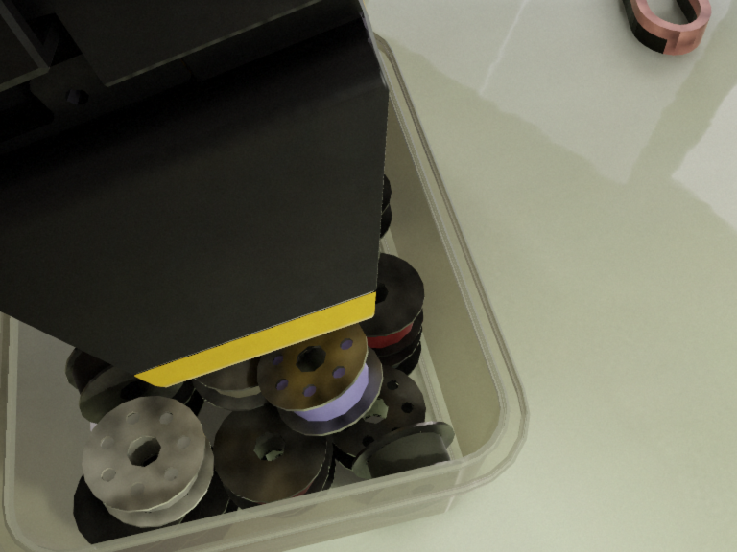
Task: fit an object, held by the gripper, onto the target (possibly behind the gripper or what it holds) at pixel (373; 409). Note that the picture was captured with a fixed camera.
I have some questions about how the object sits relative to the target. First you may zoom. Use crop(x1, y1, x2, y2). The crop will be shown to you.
crop(180, 222, 510, 552)
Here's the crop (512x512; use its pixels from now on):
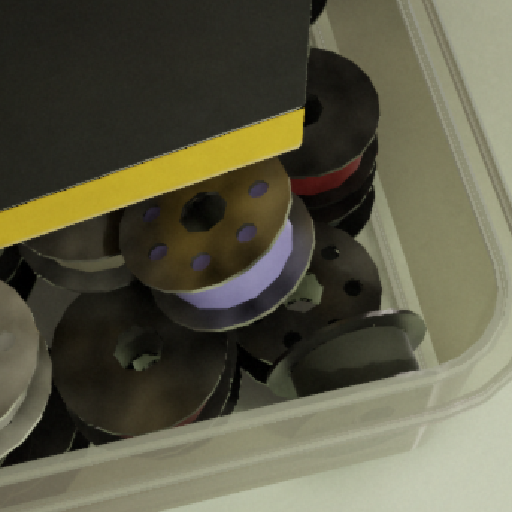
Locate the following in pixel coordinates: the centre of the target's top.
(300, 291)
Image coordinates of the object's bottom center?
(231, 254)
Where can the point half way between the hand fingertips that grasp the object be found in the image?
(209, 159)
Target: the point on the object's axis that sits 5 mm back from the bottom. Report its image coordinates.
(215, 230)
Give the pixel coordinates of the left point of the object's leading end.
(150, 277)
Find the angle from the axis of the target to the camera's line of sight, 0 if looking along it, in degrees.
25.8
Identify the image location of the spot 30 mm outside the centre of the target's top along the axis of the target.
(294, 170)
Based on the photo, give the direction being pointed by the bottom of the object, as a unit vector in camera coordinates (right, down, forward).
[0.33, 0.64, 0.69]
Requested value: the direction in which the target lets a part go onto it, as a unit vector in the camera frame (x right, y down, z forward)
[0.03, 0.58, 0.82]
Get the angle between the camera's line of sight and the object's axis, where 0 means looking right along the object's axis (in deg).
41.0
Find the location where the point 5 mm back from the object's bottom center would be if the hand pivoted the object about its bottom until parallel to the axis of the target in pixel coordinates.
(228, 233)
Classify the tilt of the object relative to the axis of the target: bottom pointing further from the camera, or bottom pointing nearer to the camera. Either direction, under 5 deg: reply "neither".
Nearer
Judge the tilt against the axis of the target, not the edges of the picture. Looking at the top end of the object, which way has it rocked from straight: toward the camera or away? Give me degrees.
Away from the camera, 9.3°
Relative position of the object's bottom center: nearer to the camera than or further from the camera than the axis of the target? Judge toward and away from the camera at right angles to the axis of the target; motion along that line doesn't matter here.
Nearer
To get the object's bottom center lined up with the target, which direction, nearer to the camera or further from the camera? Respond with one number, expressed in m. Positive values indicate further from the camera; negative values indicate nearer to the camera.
0.001
